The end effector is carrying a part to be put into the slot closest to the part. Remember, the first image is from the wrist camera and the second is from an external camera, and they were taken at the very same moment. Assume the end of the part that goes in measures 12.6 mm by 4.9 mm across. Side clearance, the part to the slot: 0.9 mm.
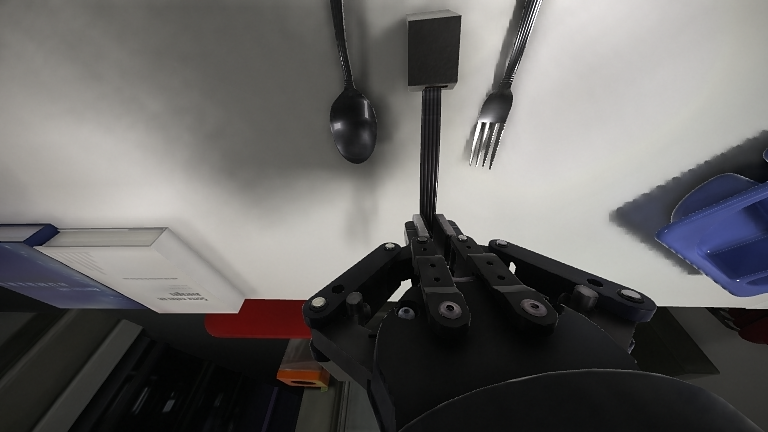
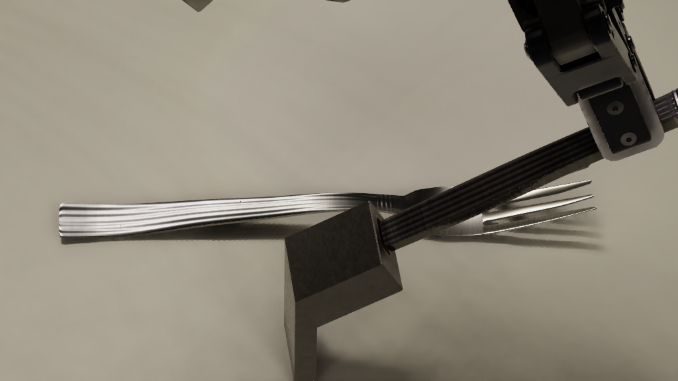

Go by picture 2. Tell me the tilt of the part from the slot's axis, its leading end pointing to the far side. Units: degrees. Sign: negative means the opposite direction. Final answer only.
0.4
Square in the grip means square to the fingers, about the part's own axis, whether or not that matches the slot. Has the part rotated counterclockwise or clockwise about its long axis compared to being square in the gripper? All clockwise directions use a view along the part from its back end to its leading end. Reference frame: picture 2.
Counterclockwise
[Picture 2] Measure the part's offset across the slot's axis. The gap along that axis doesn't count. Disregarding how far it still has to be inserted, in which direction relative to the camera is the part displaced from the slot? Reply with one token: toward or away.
toward
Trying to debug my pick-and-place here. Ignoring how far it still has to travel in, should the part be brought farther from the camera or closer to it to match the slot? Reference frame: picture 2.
Farther
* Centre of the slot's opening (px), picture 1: (436, 87)
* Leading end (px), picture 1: (431, 88)
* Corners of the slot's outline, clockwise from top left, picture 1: (425, 86), (448, 85), (447, 87), (424, 89)
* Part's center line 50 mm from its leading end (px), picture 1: (429, 169)
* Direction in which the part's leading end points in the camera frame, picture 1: [-0.02, -0.96, -0.29]
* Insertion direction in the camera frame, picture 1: [-0.03, -0.96, -0.29]
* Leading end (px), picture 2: (384, 237)
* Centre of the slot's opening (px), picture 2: (383, 236)
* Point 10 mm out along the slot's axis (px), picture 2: (409, 224)
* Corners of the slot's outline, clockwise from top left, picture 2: (376, 215), (384, 226), (390, 257), (382, 246)
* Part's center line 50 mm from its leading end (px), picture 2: (515, 178)
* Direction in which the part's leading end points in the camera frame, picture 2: [-0.88, 0.40, 0.26]
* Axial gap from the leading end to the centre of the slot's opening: 1 mm
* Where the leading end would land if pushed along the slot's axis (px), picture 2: (381, 238)
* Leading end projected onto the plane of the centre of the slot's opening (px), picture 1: (431, 86)
